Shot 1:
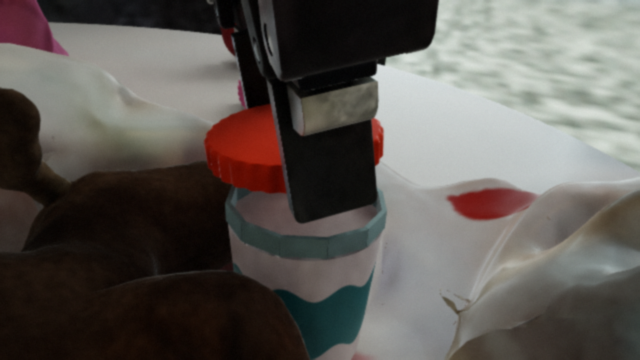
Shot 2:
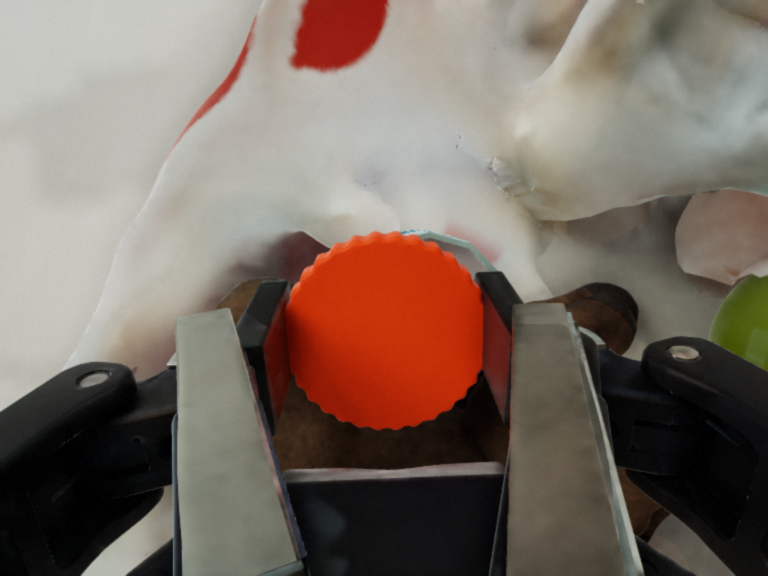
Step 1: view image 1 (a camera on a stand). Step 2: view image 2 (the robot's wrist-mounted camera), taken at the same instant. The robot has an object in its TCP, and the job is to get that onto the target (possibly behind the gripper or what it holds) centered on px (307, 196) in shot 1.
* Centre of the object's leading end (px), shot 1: (295, 152)
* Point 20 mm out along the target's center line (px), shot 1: (310, 130)
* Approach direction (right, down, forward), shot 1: [-0.05, 0.90, 0.43]
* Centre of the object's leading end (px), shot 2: (385, 328)
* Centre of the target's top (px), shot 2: (427, 316)
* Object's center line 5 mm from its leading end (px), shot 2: (386, 336)
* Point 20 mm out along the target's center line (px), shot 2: (435, 337)
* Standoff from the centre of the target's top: 9 mm
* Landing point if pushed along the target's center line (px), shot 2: (385, 319)
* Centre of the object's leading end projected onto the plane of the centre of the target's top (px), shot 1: (294, 179)
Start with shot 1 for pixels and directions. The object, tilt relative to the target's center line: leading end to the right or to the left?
Right
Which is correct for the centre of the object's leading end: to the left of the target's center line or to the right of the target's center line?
Left
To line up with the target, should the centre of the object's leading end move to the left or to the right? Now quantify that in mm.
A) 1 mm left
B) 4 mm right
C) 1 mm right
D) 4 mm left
B
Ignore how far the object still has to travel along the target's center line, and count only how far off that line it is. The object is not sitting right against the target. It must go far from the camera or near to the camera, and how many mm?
Near to the camera, by 11 mm.
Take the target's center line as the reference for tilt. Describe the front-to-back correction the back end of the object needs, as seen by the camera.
Leaning away from the camera
